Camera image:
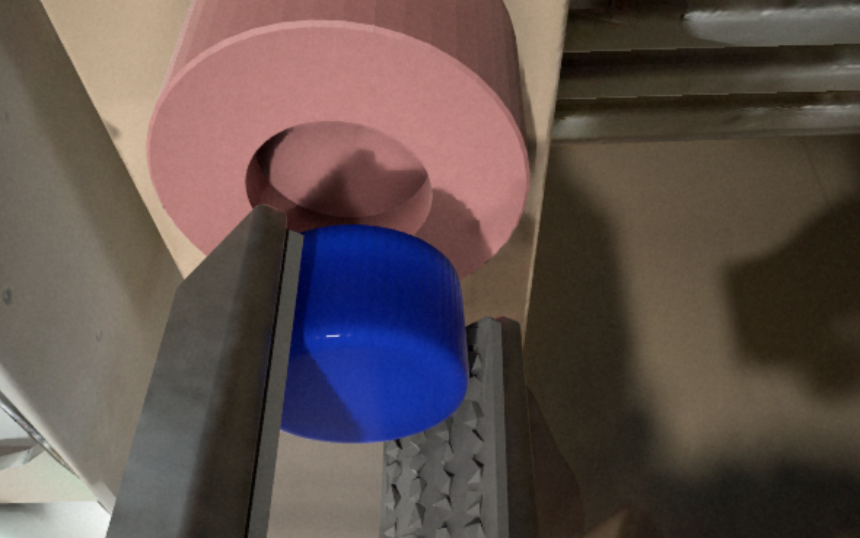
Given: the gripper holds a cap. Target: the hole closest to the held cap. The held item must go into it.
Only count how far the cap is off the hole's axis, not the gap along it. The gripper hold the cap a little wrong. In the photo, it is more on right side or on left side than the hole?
Right side
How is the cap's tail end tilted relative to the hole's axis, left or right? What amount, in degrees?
right, 3.8°
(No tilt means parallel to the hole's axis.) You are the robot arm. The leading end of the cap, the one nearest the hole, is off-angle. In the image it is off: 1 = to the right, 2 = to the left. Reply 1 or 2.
2
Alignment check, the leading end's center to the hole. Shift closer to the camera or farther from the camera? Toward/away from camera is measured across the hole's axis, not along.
farther
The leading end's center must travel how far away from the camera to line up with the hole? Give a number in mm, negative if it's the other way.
+5.5
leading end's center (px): (354, 297)
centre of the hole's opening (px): (339, 196)
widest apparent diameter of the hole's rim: 188 px
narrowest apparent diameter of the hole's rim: 134 px
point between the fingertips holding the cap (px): (352, 310)
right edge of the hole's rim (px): (431, 206)
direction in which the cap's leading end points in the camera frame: [-0.03, -0.83, 0.55]
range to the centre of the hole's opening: 12.4 cm
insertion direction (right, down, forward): [0.04, -0.83, 0.56]
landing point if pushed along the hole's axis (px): (364, 175)
